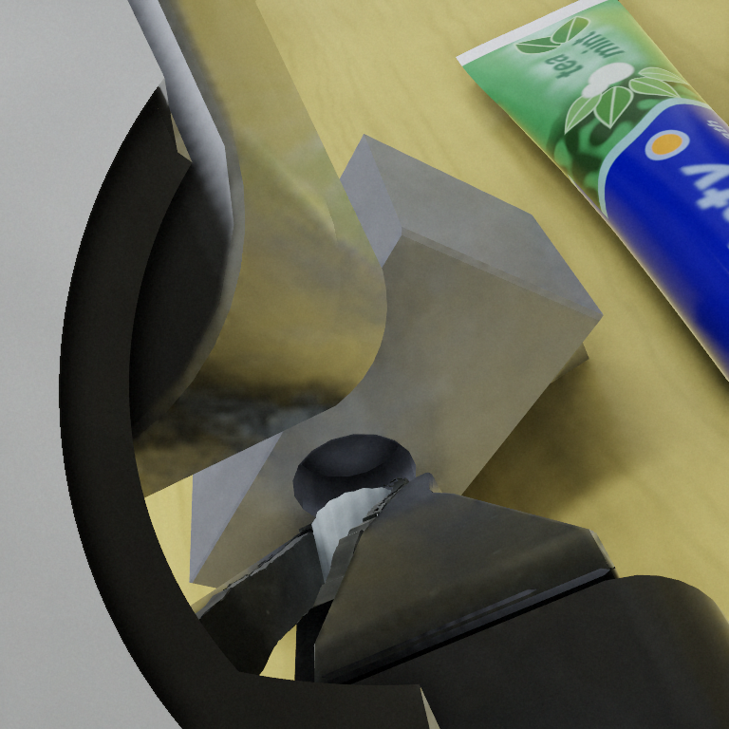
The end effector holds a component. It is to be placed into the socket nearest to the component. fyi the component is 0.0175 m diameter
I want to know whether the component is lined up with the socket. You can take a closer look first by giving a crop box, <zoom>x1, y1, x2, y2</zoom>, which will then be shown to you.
<zoom>230, 310, 500, 580</zoom>
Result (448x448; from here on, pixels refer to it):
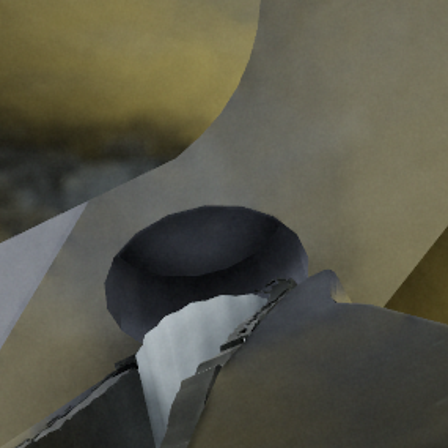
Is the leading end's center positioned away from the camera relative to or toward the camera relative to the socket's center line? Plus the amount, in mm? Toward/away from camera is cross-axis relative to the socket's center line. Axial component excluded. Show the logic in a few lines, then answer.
Leading end at (221,347), socket at (207,283)
Gap along the axis ≈ 4.5 mm
Pushed straight in, it lands at (215,314)
Its miss has a component of 31.9 px away from the camera
Scale that way ≈ 6.91 px/mm
Offset = 31.9 / 6.91 = 4.6 mm
So: 4.6 mm away
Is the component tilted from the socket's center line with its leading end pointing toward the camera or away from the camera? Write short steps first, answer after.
If it were straight, the component would be seen about 49° from end-on
It's seen about 54° from end-on
Its rear end leans 54 - 49 = 5° away from the camera, so its leading end points toward the camera
So: Toward
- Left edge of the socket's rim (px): (105,304)
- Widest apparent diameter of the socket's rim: 205 px
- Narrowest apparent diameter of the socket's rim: 146 px
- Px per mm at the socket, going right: 10.0
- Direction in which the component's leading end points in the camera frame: [-0.17, -0.66, 0.73]
